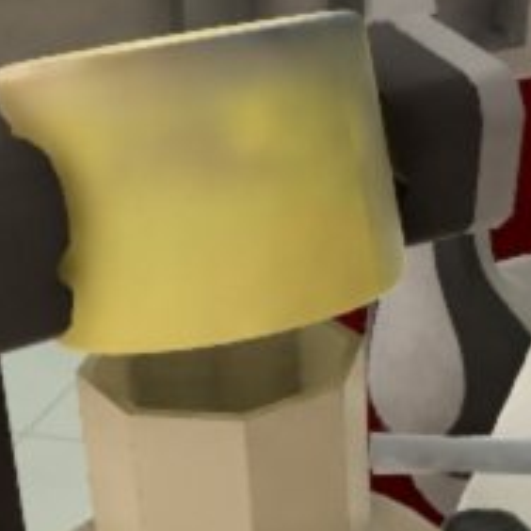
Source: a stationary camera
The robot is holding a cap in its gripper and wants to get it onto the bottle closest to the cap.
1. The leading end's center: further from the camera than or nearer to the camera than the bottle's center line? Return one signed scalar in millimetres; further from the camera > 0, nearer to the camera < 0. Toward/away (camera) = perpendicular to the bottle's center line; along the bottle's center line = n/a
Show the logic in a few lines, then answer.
Leading end at (230,307), bottle at (223,354)
Gap along the axis ≈ 7.5 mm
Pushed straight on, it lands at (236,378)
Its miss has a component of 25.5 px nearer to the camera
Scale that way ≈ 4.62 px/mm
Offset = 25.5 / 4.62 = 5.5 mm
So: -5.5

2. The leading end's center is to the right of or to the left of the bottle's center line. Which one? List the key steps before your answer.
Leading end at (230,307), bottle at (223,354)
Gap along the axis ≈ 7.5 mm
Pushed straight on, it lands at (236,378)
Its miss has a component of 11.0 px to the right
Scale that way ≈ 10.4 px/mm
Offset = 11.0 / 10.4 = 1.1 mm
So: Right

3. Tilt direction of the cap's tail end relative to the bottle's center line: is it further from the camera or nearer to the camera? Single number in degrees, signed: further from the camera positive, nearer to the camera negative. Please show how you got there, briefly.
If it were straight, the cap would be seen about 65° from end-on
It's seen about 79° from end-on
Its tail end leans 79 - 65 = 14° further from the camera, so its leading end points nearer to the camera
So: 14

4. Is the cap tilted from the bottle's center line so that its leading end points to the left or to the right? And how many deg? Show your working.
Leading end at (230,307)
20 mm back along its center line: (189,93)
If it were straight, that would be at (215,99)
The difference has a component of 26.1 px to the left
At about 11.36 px/mm, that's 26.1 / 11.36 = 2.3 mm
Its tail end leans asin(2.3 / 20) = 7° that way, so its leading end points to the right
So: Right, 7 degrees
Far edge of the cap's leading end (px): (232,275)
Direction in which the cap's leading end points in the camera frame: [0.15, 0.96, 0.25]
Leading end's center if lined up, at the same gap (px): (217,284)
